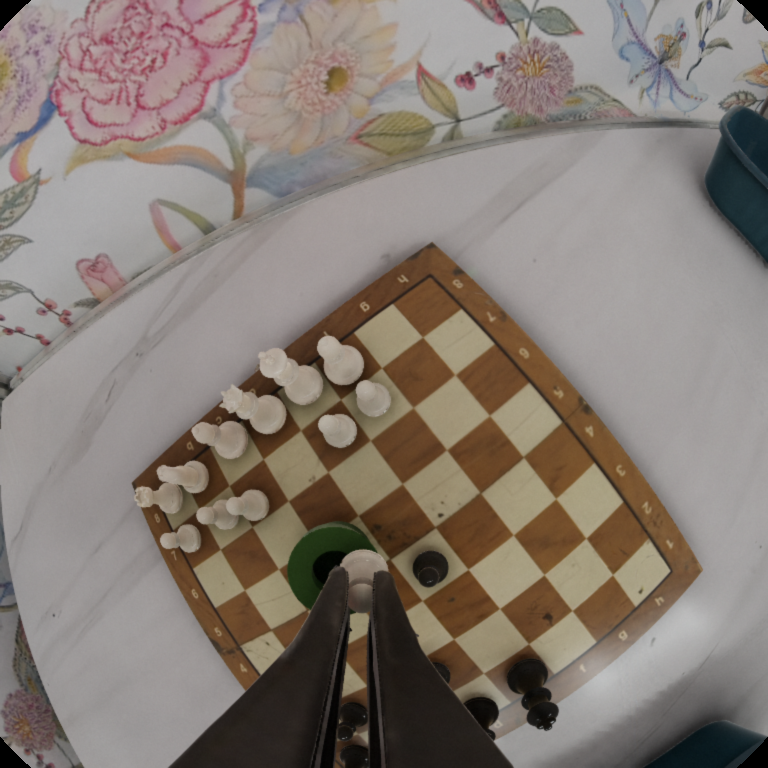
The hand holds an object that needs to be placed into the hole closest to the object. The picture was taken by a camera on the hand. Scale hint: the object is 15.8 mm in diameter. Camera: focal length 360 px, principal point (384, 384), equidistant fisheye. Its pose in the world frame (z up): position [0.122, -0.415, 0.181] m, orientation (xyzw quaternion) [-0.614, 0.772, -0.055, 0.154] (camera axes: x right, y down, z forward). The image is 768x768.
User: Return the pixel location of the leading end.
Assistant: (363, 571)
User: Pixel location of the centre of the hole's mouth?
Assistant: (335, 573)
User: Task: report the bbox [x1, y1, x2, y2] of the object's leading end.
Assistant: [339, 549, 388, 592]
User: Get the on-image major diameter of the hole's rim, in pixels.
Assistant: 47
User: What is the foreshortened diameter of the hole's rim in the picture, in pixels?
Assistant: 44
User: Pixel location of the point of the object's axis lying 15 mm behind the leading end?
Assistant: (362, 591)
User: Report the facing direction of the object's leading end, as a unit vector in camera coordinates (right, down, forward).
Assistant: [-0.03, 0.11, 0.99]
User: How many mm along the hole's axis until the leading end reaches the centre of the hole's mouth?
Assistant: Hard to tell from nearly end-on: probably 8 to 22 mm. A side view would settle it.
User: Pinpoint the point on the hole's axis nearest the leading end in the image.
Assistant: (336, 579)
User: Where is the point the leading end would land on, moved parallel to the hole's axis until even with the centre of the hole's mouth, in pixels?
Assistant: (360, 565)
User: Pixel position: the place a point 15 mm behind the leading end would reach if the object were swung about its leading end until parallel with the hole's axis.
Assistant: (369, 579)
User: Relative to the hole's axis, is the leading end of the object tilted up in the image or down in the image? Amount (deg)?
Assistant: 13° up
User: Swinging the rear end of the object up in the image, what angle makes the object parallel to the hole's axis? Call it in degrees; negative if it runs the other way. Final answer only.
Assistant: 13
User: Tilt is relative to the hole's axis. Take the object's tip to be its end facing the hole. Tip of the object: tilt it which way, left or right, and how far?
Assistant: 7° to the left
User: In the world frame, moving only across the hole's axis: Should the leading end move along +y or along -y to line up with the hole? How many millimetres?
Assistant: 8.6 mm +y
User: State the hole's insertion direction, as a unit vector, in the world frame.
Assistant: [0.00, 0.33, -0.94]
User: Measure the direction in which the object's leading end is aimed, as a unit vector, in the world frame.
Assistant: [0.20, 0.16, -0.97]
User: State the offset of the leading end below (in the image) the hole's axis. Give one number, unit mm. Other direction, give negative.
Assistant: -2.9
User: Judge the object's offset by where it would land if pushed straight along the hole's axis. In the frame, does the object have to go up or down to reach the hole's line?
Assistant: It has to go down in the frame.
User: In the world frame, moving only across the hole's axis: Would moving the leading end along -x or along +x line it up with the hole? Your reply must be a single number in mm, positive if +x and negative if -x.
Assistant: -1.0
